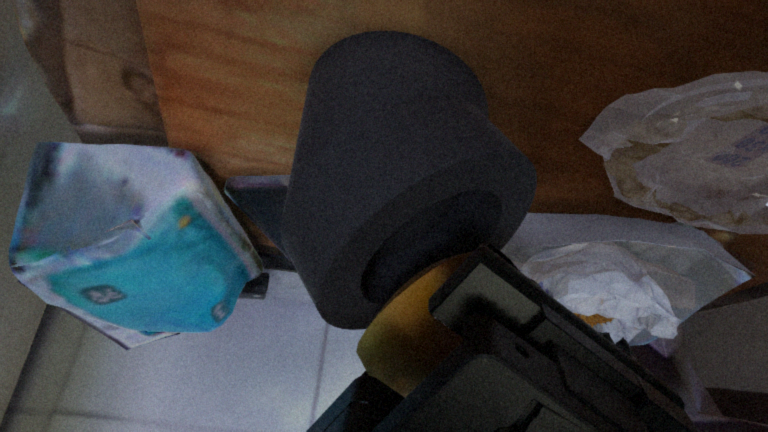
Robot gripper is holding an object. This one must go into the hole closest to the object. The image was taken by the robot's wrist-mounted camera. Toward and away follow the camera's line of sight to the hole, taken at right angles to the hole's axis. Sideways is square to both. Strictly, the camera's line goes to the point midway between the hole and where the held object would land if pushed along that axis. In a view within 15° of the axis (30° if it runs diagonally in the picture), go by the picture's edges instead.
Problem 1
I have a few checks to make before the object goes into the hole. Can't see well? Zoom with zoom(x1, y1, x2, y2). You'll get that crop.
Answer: zoom(230, 80, 560, 410)
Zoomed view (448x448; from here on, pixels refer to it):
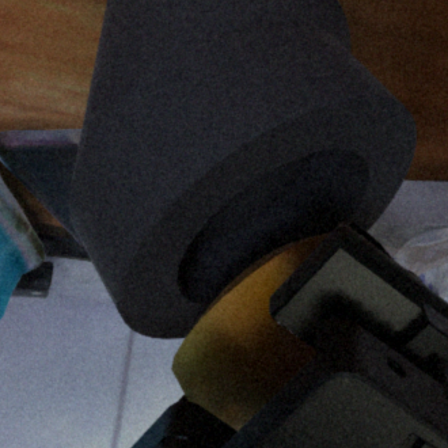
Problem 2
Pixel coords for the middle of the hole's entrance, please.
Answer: [276, 232]
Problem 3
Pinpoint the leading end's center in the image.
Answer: [253, 297]
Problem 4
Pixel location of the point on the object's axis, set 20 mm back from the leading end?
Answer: [298, 350]
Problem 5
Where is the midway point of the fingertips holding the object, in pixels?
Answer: [280, 323]
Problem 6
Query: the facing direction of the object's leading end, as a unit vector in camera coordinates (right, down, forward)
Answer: [-0.60, -0.66, 0.46]
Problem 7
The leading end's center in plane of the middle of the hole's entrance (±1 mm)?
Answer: no
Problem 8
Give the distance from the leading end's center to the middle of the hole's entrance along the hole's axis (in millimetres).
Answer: 10.5 mm
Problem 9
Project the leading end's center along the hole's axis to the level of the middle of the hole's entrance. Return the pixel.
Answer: [234, 270]
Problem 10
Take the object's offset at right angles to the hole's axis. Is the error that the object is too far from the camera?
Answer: Yes
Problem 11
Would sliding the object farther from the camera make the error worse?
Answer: Yes
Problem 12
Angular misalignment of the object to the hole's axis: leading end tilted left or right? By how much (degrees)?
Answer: left, 6°
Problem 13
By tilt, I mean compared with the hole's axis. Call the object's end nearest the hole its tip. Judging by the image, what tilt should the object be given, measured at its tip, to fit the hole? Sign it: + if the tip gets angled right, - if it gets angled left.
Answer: 6°
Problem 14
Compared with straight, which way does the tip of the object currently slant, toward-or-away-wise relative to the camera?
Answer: Toward the camera
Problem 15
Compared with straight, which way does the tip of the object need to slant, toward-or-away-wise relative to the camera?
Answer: Away from the camera
